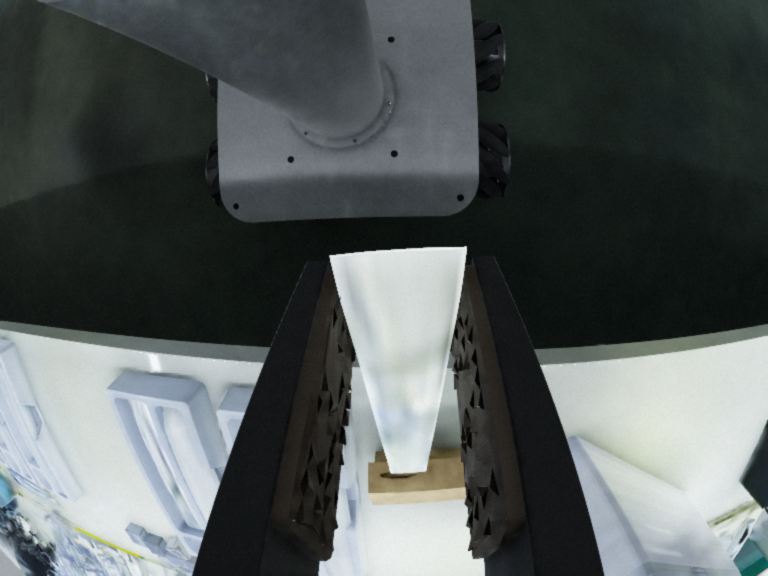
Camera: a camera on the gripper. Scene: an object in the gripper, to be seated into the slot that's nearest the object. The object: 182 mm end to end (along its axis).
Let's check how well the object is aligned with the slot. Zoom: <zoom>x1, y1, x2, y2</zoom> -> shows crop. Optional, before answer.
<zoom>350, 410, 450, 510</zoom>
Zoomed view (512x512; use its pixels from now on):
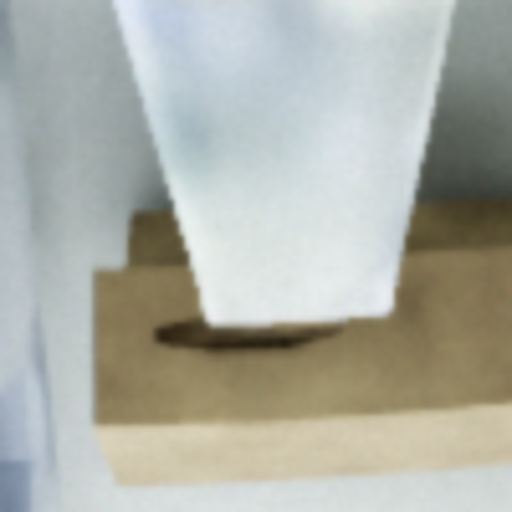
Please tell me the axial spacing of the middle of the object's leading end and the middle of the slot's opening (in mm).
6.2 mm
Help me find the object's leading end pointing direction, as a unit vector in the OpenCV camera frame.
[0.07, 0.63, 0.77]
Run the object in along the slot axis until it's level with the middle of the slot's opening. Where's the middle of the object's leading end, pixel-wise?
[298, 332]
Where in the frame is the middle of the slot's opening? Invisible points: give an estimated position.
[248, 331]
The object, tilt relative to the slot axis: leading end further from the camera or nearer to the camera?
Further
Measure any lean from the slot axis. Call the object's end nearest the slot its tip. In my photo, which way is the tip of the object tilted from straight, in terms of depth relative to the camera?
Away from the camera
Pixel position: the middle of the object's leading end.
[298, 317]
